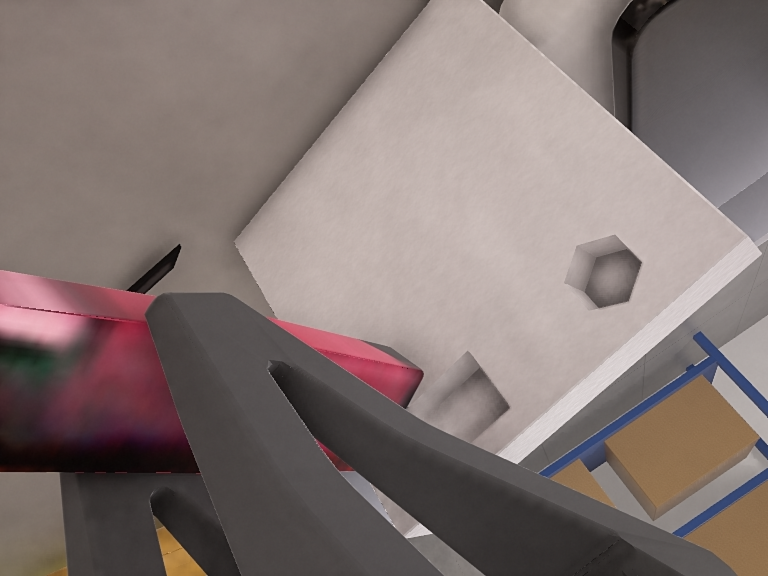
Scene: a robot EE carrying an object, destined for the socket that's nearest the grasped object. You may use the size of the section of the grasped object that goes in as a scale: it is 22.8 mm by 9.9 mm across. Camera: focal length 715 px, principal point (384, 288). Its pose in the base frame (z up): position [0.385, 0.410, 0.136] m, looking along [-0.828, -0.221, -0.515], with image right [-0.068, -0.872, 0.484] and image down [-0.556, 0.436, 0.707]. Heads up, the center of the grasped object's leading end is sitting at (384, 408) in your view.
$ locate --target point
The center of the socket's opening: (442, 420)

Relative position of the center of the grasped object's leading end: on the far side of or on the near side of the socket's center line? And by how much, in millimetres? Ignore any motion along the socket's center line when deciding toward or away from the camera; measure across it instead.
far side, 3 mm
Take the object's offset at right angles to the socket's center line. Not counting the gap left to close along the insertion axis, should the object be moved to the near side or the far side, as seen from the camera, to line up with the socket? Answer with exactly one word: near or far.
near
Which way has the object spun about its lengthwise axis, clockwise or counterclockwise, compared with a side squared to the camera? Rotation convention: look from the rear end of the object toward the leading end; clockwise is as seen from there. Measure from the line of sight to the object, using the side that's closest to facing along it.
clockwise
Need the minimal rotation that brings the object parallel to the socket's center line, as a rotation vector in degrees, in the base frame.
[0, 0, 0]
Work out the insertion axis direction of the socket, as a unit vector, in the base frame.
[-0.79, -0.61, 0.00]
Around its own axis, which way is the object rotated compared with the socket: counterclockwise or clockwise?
counterclockwise
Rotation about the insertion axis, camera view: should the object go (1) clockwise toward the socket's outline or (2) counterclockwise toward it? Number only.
1
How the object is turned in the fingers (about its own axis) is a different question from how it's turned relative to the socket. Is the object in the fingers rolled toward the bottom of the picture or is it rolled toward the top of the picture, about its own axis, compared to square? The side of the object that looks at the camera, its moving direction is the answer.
up
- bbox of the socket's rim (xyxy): [382, 349, 510, 491]
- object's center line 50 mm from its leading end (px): (178, 392)
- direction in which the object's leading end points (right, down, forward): [0.58, 0.18, 0.79]
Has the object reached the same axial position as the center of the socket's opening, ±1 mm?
no
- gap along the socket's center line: 18 mm
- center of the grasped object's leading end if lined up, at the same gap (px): (394, 418)
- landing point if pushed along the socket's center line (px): (433, 411)
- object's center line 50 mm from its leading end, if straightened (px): (177, 393)
